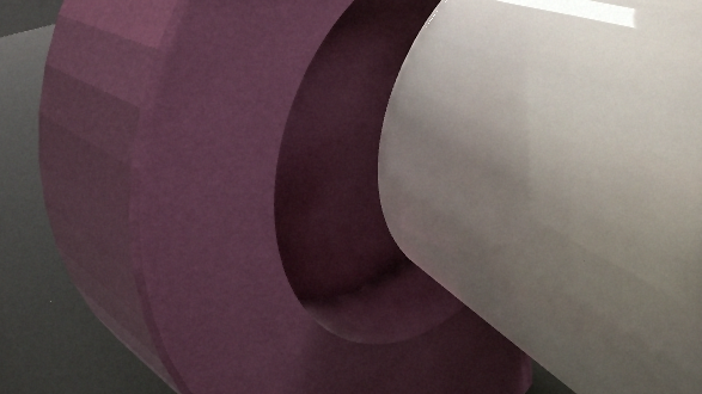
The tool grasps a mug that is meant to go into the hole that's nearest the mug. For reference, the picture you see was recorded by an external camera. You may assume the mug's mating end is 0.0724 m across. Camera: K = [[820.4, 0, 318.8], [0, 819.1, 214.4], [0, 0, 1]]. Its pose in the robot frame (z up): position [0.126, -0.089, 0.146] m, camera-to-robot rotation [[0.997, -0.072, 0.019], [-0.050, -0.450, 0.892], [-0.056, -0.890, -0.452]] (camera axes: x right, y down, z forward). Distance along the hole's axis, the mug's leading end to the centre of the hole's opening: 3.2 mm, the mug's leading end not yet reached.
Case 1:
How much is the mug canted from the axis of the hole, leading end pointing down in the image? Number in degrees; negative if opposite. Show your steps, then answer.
Leading end at [505, 113]
30 mm back along its center line: [639, 170]
If it were straight, that would be at [645, 154]
The difference has a component of 17.4 px down in the image
At about 5.94 px/mm, that's 17.4 / 5.94 = 2.9 mm
Its tail end leans asin(2.9 / 30) = 6° that way, so its leading end points up in the image
Answer: -6

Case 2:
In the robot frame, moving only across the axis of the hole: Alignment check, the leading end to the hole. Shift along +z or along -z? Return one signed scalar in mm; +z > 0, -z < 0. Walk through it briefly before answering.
Move down in the image ≈ 12.2 mm, along [-0.37, -0.28, -0.89]
Move farther from the camera ≈ -11.6 mm, along [0.71, 0.53, -0.46]
z: 12.2 × -0.89 + -11.6 × -0.46 = -5.5 mm
Answer: -5.5

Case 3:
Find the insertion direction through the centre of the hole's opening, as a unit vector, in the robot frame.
[-0.60, 0.80, 0.00]

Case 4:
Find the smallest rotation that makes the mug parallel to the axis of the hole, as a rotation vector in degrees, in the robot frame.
[-4, -3, 2]

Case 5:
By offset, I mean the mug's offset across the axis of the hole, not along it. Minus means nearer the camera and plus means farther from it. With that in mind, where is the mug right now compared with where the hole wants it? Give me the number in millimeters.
+11.6 mm

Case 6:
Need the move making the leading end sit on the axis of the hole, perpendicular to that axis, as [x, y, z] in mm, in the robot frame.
[-12.8, -9.5, -5.4]

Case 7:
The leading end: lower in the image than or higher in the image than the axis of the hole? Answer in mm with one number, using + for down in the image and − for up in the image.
-12.2

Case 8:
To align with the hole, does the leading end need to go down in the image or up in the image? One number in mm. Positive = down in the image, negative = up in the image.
12.2

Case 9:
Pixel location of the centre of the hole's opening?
[437, 158]

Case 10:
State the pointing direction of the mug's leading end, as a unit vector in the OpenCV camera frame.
[-0.61, -0.41, 0.68]

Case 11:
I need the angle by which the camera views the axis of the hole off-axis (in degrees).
51°

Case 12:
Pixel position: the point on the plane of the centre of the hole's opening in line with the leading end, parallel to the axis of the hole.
[492, 110]

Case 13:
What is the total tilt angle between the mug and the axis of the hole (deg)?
6°
